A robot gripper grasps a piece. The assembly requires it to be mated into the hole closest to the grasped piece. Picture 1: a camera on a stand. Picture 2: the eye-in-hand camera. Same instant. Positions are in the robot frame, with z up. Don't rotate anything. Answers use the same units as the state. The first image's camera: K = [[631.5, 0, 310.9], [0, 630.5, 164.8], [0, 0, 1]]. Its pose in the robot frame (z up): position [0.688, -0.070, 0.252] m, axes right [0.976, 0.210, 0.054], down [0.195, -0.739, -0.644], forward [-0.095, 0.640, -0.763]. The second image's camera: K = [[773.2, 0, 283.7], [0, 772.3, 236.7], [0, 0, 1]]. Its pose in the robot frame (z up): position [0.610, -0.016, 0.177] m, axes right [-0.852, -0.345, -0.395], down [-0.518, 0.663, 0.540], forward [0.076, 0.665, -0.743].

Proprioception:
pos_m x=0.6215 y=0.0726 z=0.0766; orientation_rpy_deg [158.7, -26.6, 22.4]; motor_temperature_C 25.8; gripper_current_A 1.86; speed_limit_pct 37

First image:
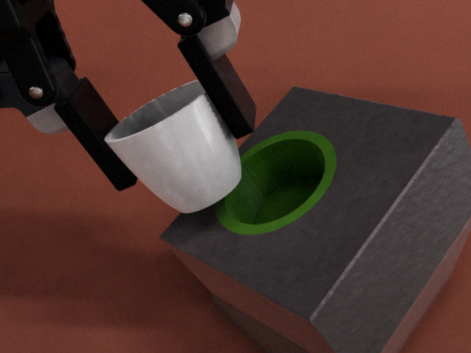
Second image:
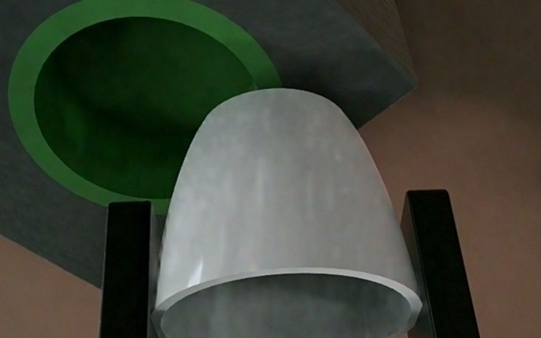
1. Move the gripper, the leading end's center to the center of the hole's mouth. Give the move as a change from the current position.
x=0.0221 y=0.0089 z=0.0033
